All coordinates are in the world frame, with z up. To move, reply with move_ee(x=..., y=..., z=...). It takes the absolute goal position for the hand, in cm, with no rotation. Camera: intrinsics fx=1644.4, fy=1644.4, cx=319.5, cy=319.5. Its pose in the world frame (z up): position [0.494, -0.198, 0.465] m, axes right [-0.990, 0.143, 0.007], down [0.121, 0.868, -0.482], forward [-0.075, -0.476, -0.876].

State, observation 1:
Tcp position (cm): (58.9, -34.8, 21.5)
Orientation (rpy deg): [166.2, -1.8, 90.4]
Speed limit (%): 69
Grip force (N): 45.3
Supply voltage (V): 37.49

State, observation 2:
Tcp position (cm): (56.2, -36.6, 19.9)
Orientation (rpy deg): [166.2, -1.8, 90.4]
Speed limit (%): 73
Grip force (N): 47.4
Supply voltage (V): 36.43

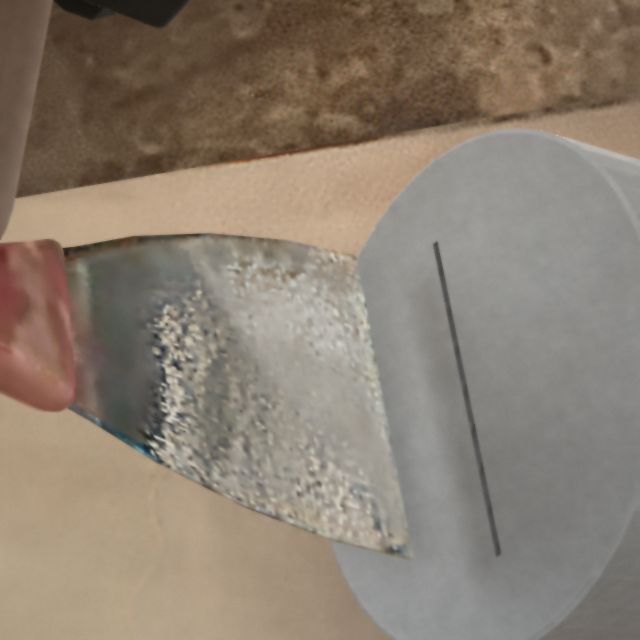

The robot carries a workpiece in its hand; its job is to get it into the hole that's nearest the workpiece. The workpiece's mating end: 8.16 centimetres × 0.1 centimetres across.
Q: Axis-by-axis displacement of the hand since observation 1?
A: (-2.7, -1.8, -1.6)
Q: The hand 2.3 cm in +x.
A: move_ee(x=58.5, y=-36.6, z=19.9)
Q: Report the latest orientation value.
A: [166.2, -1.8, 90.4]
